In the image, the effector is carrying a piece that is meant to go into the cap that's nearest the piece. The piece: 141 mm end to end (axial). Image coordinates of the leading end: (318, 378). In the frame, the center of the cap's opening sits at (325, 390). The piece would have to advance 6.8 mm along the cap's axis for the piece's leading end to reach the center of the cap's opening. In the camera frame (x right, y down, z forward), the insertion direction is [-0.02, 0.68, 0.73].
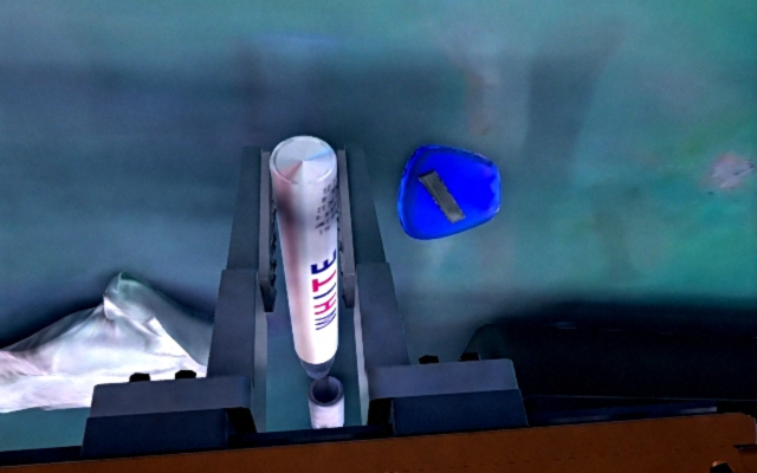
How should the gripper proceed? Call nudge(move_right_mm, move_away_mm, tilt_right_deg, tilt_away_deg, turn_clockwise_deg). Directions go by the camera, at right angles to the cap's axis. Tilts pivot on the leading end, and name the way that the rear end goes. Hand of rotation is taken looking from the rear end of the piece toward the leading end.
nudge(2.5, -2.5, 0, 9, 0)
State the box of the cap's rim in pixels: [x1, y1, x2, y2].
[312, 379, 338, 402]
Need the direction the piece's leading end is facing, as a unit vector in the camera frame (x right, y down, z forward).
[-0.05, 0.56, 0.83]
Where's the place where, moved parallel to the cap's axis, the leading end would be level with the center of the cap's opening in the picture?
(319, 386)
